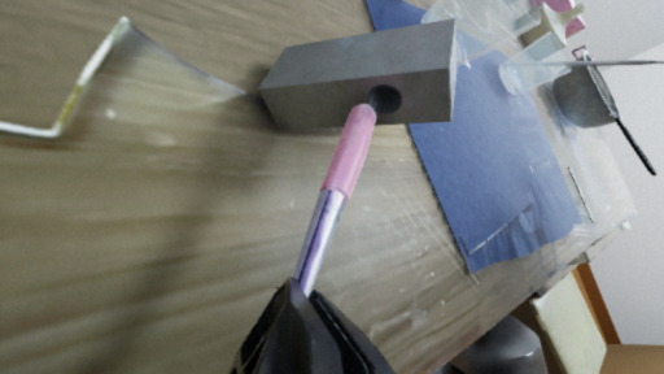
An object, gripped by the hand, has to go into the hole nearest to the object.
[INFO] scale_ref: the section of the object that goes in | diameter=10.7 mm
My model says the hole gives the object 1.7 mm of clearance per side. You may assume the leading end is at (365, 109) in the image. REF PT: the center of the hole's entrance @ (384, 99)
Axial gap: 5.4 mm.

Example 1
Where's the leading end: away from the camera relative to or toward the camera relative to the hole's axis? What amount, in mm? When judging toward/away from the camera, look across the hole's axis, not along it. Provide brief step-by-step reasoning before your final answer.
Leading end at (365, 109), hole at (384, 99)
Gap along the axis ≈ 5.4 mm
Pushed straight in, it lands at (368, 100)
Its miss has a component of 5.5 px away from the camera
Scale that way ≈ 2.01 px/mm
Offset = 5.5 / 2.01 = 2.7 mm
Answer: Away, 2.7 mm

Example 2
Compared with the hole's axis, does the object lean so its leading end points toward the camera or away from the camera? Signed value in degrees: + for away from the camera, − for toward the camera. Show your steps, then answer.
If it were straight, the object would be seen about 41° from end-on
It's seen about 42° from end-on
Its back end leans 42 - 41 = 1° away from the camera, so its leading end points toward the camera
Answer: -1

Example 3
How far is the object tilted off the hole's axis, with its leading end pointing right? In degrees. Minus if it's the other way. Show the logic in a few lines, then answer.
Leading end at (365, 109)
50 mm back along its center line: (327, 212)
If it were straight, that would be at (331, 211)
The difference has a component of 3.3 px left
At about 3.19 px/mm, that's 3.3 / 3.19 = 1.0 mm
Its back end leans asin(1.0 / 50) = 1° that way, so its leading end points right
Answer: +1

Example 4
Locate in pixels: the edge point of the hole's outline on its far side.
(379, 113)

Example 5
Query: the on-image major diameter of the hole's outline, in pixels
35 px

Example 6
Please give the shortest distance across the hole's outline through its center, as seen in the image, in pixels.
29 px

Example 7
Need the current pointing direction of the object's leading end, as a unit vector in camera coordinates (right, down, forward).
[0.29, -0.78, 0.55]

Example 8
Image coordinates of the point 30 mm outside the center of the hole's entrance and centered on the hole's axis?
(368, 153)

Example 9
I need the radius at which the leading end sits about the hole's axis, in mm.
6.6 mm
